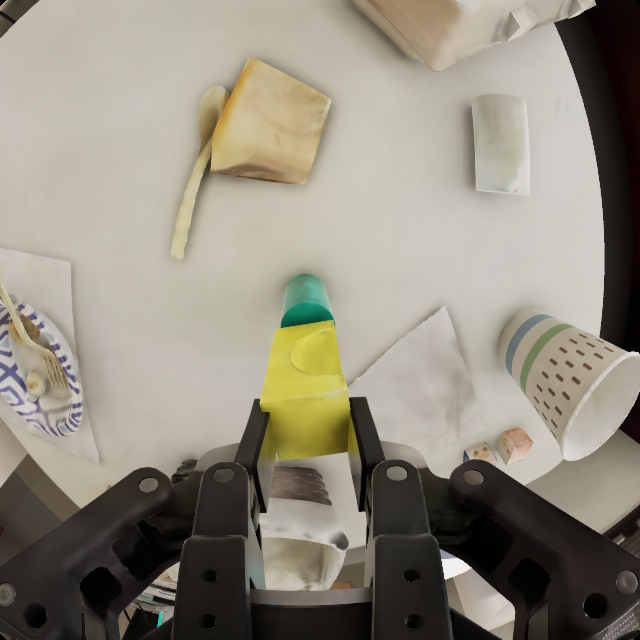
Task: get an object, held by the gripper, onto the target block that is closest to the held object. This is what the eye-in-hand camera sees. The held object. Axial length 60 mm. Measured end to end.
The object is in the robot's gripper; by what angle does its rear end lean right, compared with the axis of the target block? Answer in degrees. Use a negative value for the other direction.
-1
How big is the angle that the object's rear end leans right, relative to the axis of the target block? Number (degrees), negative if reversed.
-1
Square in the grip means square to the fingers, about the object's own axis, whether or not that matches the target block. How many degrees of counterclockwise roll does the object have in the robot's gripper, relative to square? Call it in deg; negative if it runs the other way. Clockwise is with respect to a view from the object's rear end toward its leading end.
8
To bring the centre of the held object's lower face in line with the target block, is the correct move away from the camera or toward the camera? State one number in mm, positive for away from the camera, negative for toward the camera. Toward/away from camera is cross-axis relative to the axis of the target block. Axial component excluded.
-10.4
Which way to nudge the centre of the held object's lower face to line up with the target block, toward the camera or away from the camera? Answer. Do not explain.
toward
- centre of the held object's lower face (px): (309, 349)
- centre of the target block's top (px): (308, 328)
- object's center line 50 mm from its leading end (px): (310, 411)
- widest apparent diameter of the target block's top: 56 px
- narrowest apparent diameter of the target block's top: 50 px
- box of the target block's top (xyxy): [280, 302, 335, 353]
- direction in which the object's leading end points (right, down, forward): [-0.04, -0.38, 0.92]
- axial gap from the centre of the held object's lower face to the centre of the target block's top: 3.0 mm
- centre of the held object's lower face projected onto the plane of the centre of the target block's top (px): (308, 347)
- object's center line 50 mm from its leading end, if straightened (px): (312, 411)
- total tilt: 1 degree
